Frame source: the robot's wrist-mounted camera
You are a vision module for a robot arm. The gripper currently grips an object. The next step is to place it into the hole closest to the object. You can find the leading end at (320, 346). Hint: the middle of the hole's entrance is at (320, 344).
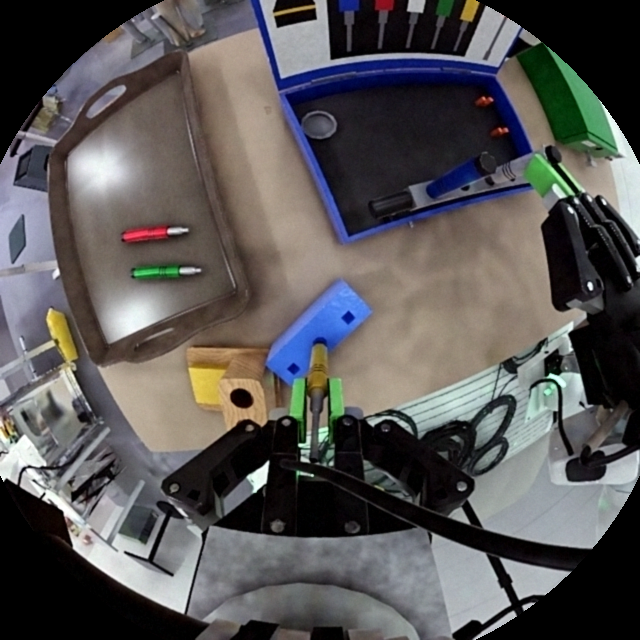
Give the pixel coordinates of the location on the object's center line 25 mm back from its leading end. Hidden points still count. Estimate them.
(319, 358)

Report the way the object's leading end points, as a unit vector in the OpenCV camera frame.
[0.02, -0.29, 0.96]

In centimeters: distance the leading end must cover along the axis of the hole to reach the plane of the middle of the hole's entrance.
Unclear at this size: about 0.00 to 2.30 cm. A closer look would settle it.

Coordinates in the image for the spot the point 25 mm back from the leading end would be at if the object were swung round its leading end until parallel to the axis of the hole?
(321, 358)

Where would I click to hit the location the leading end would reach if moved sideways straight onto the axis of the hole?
(320, 346)

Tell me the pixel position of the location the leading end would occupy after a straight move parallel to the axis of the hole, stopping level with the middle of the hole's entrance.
(319, 344)

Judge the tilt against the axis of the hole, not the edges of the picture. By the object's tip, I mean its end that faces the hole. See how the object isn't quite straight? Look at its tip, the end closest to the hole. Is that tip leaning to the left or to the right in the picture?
Right

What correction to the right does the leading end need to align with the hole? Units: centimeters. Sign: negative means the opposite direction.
+0.05

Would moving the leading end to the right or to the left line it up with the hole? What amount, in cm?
Right, 0.05 cm

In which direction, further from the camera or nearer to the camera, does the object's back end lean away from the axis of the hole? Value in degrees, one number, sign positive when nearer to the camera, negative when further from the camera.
-1

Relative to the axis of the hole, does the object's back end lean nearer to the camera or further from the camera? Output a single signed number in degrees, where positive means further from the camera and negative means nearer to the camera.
+1
